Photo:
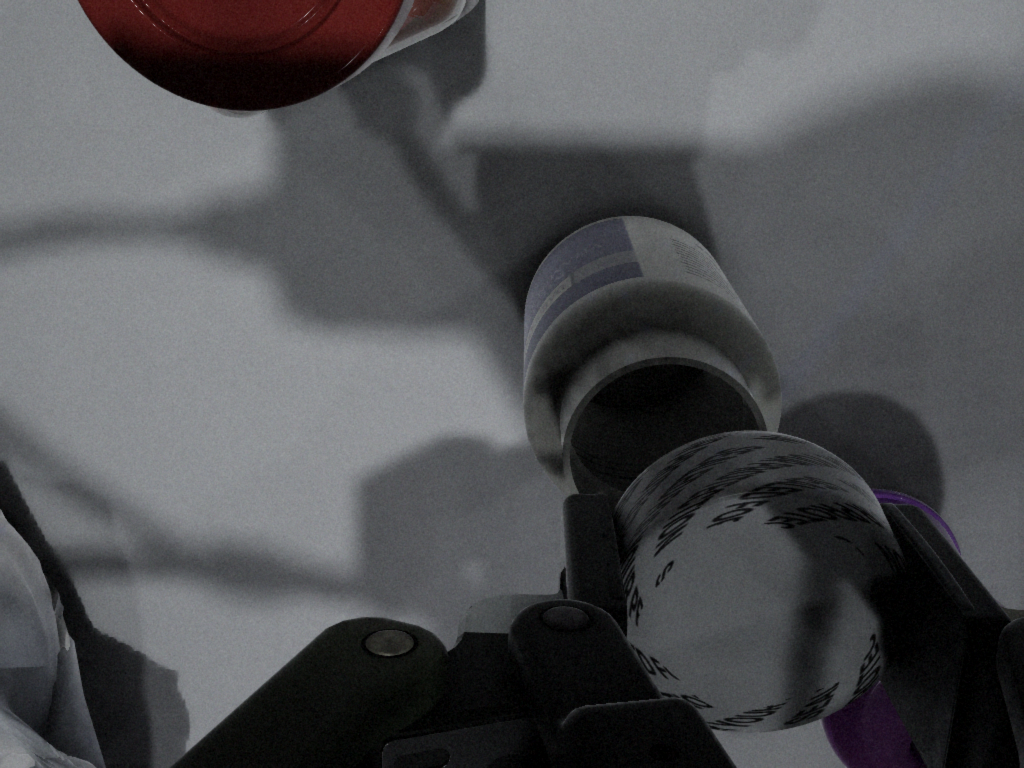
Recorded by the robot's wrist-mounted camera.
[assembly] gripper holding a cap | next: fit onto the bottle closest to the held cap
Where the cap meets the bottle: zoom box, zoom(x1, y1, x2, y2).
zoom(380, 198, 950, 768)
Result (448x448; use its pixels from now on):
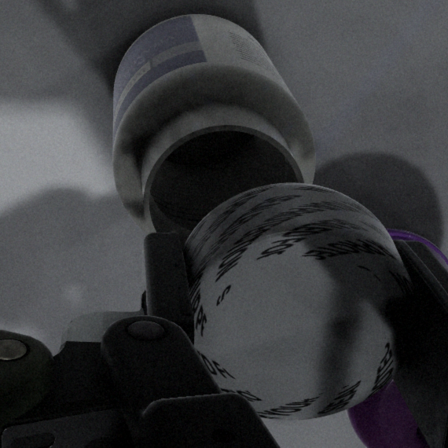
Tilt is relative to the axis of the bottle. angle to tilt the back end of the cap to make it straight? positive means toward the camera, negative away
+6°
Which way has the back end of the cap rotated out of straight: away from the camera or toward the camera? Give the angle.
Away from the camera, 6°
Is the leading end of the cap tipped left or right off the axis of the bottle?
Right
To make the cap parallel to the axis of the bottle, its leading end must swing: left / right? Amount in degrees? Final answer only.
Left, 3°
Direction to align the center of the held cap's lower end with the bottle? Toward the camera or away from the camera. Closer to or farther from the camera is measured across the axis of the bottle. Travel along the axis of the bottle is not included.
Toward
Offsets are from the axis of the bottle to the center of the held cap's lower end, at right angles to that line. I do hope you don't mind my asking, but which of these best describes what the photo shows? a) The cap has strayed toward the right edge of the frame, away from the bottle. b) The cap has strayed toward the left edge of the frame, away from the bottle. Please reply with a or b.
a
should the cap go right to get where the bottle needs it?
no
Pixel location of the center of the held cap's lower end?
(283, 275)
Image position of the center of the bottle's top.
(224, 201)
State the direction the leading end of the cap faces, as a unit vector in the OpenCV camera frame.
[0.03, -0.44, 0.90]
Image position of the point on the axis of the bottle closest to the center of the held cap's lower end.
(240, 259)
